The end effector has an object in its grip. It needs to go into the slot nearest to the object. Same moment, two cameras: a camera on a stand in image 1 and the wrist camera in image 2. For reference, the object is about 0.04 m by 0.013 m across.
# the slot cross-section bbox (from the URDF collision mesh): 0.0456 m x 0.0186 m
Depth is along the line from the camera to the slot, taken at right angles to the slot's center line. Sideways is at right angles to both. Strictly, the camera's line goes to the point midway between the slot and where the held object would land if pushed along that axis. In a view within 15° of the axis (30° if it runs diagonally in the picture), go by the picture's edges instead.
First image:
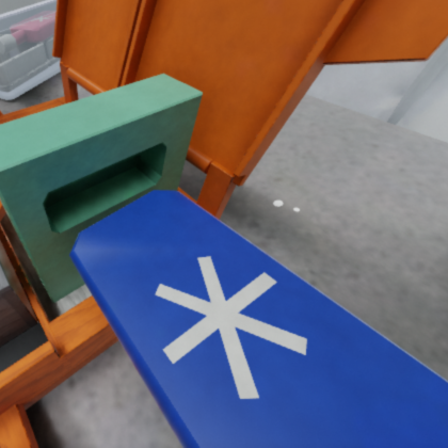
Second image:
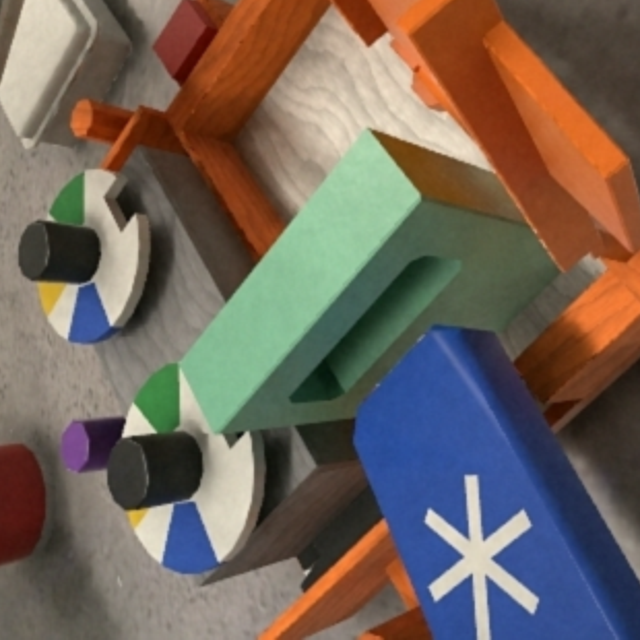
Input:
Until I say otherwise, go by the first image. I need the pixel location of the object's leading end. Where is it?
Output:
[119, 220]
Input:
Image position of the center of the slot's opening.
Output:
[111, 187]
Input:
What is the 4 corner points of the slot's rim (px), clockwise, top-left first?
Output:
[40, 196], [168, 139], [160, 182], [53, 236]
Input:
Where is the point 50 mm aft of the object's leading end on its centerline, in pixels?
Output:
[250, 360]
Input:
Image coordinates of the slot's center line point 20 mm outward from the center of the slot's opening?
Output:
[150, 227]
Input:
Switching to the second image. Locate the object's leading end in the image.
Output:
[409, 366]
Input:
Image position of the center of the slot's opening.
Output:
[374, 333]
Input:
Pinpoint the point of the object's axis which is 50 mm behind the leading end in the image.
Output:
[521, 595]
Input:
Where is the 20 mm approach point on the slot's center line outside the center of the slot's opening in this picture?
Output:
[426, 410]
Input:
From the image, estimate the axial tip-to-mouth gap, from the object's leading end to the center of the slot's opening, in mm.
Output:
7.5 mm
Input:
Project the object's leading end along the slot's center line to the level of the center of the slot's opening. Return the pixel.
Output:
[391, 339]
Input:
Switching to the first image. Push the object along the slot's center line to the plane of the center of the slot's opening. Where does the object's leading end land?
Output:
[107, 206]
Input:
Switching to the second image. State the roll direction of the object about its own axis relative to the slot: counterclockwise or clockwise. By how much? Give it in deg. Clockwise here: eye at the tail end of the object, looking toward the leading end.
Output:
Counterclockwise, 7°
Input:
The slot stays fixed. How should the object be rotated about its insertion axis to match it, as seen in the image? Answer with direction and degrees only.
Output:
clockwise 7 degrees
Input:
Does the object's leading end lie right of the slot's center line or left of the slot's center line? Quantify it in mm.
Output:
Right, 2.2 mm
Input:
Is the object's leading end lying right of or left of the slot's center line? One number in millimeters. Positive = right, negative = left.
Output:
+2.2
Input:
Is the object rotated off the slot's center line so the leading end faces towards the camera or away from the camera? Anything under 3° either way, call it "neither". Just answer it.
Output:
Away
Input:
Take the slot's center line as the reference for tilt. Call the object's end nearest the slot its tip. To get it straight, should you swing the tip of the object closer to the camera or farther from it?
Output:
closer
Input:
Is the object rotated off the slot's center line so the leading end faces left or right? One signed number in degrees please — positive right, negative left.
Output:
+7
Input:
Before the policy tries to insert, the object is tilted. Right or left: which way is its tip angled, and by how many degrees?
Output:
Right, 7 degrees
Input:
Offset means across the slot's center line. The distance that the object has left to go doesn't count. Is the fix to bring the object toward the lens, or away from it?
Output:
Toward the lens, 7.8 mm.
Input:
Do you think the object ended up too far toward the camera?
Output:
No
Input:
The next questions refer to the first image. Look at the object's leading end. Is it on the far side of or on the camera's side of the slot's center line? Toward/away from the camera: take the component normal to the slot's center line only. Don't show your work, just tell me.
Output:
Far side
